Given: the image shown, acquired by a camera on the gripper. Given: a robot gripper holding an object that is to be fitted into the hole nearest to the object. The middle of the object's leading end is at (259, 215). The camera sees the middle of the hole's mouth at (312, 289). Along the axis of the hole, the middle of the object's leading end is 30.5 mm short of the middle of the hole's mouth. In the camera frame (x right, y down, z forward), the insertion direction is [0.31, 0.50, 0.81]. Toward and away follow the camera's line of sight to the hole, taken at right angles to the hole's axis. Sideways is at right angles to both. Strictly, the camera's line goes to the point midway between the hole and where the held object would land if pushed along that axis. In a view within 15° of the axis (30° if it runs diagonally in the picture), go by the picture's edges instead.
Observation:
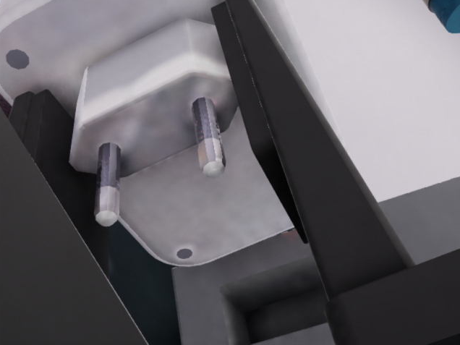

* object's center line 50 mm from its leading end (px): (176, 85)
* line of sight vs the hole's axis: 21°
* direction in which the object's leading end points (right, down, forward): [0.42, 0.65, 0.64]
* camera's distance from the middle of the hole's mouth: 17.9 cm
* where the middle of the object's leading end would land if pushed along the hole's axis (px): (283, 254)
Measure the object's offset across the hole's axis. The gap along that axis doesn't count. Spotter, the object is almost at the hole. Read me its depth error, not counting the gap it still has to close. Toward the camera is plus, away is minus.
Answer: -15.5 mm
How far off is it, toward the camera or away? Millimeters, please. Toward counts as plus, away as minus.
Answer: -15.5 mm
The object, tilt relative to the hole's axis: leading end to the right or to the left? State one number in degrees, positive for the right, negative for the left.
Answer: +2
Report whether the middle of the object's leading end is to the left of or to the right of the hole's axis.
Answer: left
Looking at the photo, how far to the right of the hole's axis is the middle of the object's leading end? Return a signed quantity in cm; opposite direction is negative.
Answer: -0.24
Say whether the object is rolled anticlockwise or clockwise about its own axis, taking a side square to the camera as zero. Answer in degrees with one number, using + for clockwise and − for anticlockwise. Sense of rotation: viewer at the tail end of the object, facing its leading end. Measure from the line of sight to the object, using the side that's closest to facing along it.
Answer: +14
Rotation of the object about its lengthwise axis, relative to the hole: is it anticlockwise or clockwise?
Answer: anticlockwise
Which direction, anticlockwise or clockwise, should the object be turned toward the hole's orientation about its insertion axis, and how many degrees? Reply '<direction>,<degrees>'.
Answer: clockwise,2
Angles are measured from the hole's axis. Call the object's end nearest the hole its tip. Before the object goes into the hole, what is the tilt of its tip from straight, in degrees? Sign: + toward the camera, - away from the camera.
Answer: +15°
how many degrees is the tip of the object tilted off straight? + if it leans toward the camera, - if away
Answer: +15°
